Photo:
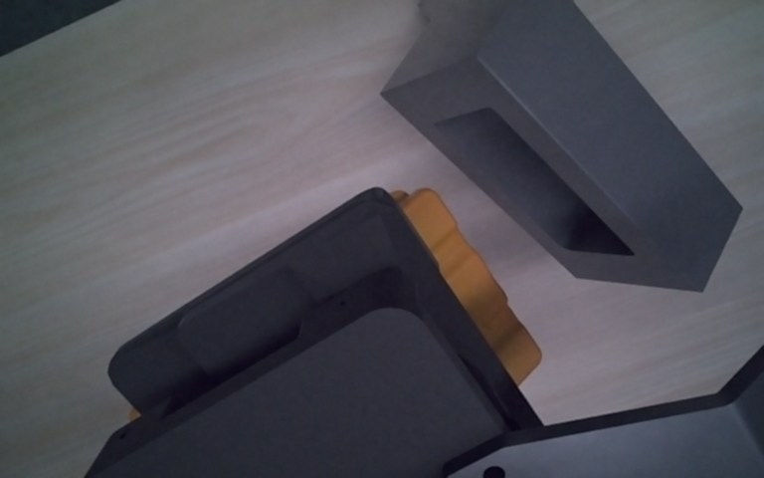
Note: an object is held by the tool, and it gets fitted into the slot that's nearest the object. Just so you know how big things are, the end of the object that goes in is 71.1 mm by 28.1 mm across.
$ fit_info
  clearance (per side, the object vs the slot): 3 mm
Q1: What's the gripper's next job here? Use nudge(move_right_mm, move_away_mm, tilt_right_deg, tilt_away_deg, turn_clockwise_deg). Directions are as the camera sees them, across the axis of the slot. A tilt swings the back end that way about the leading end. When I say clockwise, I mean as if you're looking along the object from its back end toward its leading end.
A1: nudge(4.2, 0.5, 15, 6, 1)
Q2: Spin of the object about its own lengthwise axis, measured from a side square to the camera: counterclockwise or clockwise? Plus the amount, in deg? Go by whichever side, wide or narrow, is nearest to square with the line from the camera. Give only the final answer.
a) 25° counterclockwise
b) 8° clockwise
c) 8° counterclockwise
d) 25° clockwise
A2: d
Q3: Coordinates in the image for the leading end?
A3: [471, 270]
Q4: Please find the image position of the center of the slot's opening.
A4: [533, 189]
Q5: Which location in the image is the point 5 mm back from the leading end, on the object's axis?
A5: [460, 280]
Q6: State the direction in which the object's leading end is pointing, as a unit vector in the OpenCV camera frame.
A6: [0.73, -0.62, 0.29]
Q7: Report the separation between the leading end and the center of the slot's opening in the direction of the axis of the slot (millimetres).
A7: 36 mm
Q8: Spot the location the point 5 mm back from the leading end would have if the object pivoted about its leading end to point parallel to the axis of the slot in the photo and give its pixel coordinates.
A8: [463, 283]
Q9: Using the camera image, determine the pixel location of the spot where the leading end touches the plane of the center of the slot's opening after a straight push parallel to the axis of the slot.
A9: [523, 182]
